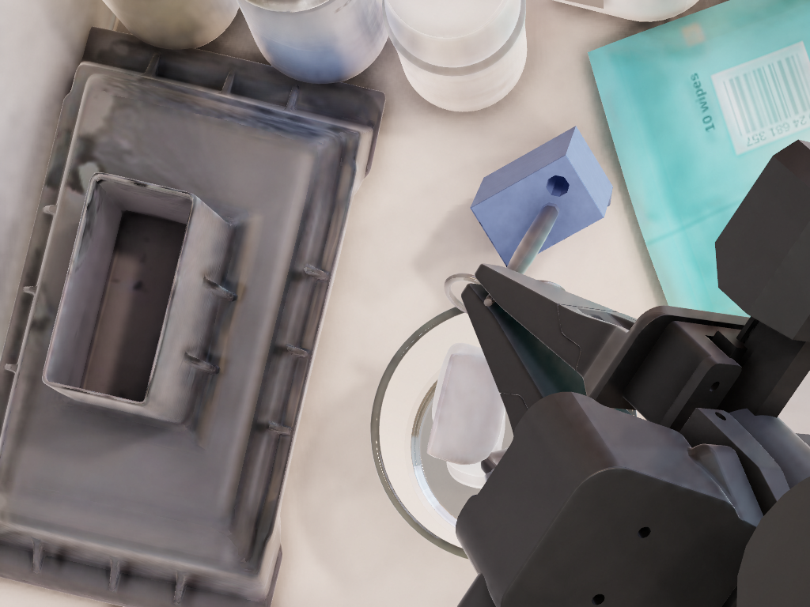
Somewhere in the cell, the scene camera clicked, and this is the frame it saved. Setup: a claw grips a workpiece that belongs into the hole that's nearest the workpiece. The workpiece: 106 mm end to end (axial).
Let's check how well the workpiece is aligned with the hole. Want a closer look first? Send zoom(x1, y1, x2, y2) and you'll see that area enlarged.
zoom(500, 140, 600, 240)
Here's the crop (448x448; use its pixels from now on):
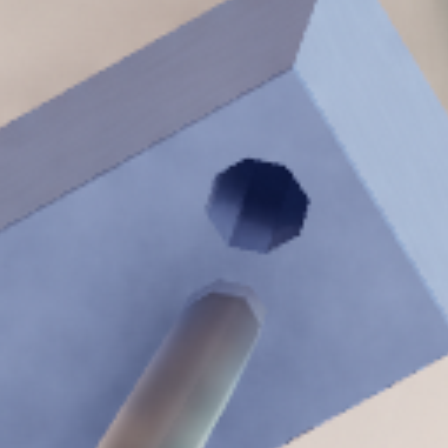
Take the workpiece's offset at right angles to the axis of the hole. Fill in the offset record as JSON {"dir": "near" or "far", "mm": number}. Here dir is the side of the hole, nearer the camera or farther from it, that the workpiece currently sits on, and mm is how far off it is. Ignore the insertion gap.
{"dir": "far", "mm": 6.9}
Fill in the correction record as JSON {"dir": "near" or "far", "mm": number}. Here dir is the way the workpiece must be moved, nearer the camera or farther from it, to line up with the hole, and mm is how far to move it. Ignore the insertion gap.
{"dir": "near", "mm": 6.9}
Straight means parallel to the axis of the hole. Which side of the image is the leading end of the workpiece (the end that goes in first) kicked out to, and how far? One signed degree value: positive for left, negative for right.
-4°
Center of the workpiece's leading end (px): (225, 316)
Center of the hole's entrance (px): (257, 205)
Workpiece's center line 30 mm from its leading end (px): (155, 422)
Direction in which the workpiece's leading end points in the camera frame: [0.20, -0.26, 0.94]
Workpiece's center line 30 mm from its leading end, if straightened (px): (181, 441)
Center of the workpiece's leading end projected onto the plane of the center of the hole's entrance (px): (231, 300)
